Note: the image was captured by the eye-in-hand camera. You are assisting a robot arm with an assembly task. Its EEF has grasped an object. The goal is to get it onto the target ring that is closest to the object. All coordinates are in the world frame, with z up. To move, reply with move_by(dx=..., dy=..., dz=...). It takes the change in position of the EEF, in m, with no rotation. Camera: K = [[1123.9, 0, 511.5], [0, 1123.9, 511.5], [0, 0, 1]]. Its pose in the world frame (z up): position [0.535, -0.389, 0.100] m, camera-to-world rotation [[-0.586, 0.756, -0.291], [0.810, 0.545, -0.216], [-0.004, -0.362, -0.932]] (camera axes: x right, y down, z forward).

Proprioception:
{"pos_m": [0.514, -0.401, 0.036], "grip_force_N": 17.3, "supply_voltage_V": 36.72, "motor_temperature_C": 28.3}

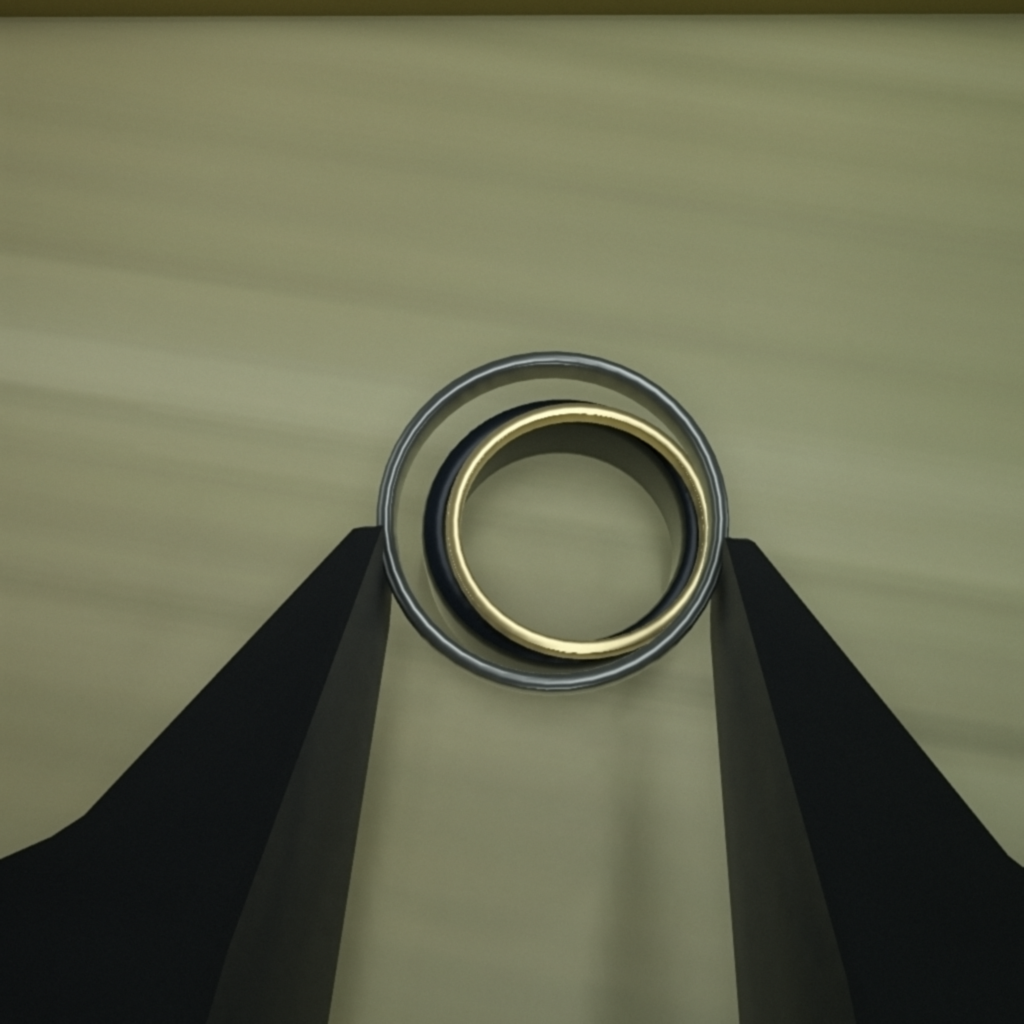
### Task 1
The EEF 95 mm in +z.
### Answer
move_by(dx=0.000, dy=0.000, dz=0.095)

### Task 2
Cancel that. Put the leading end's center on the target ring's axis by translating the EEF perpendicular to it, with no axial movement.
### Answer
move_by(dx=-0.007, dy=-0.002, dz=0.000)
